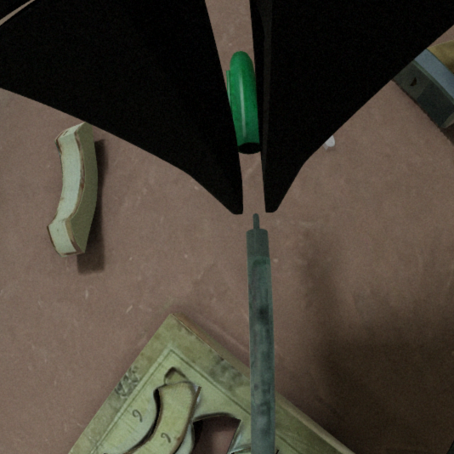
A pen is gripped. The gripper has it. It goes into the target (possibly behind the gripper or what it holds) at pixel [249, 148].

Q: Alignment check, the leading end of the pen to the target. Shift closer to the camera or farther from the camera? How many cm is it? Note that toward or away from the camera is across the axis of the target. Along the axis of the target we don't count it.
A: Closer, 0.8 cm
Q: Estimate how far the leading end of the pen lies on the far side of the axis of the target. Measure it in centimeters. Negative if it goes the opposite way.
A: 0.8
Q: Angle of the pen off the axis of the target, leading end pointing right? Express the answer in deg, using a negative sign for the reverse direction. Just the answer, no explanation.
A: 0.1
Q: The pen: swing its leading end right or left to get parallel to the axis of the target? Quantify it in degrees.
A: Left, 0.1 degrees
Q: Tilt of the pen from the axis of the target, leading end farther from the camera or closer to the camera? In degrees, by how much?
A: Farther, 10.6 degrees
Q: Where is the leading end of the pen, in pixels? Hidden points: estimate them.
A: (255, 213)
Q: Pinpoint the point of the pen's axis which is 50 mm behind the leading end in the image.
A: (262, 367)
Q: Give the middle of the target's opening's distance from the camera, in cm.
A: 10.3 cm
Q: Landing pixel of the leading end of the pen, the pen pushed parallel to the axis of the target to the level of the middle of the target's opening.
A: (251, 158)
